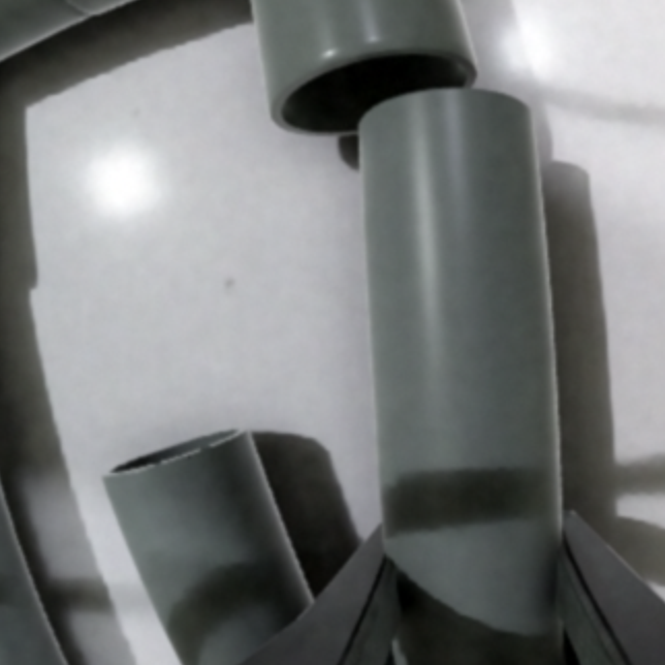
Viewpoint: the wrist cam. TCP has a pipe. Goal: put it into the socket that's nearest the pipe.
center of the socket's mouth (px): (374, 96)
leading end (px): (446, 122)
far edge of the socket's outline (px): (385, 123)
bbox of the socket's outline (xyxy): [283, 53, 463, 130]
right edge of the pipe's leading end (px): (532, 117)
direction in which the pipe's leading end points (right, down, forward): [-0.06, -1.00, 0.07]
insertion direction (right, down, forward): [-0.22, -0.98, 0.02]
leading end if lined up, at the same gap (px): (382, 132)
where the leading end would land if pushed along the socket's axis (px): (437, 87)
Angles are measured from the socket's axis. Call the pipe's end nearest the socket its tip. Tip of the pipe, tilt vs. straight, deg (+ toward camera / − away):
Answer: -3.2°
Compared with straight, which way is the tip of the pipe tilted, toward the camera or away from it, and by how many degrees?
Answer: Away from the camera, 3.2°
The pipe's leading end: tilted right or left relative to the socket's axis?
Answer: right
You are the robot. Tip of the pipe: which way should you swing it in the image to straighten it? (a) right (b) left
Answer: b
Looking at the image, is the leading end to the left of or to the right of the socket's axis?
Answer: right
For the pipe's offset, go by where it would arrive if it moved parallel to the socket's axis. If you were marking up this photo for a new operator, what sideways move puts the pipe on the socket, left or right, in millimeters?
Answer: Left, 9.6 mm
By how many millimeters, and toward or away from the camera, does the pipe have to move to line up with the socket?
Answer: 2.4 mm toward the camera.
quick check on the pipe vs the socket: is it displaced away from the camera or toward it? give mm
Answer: away from the camera, 2.4 mm
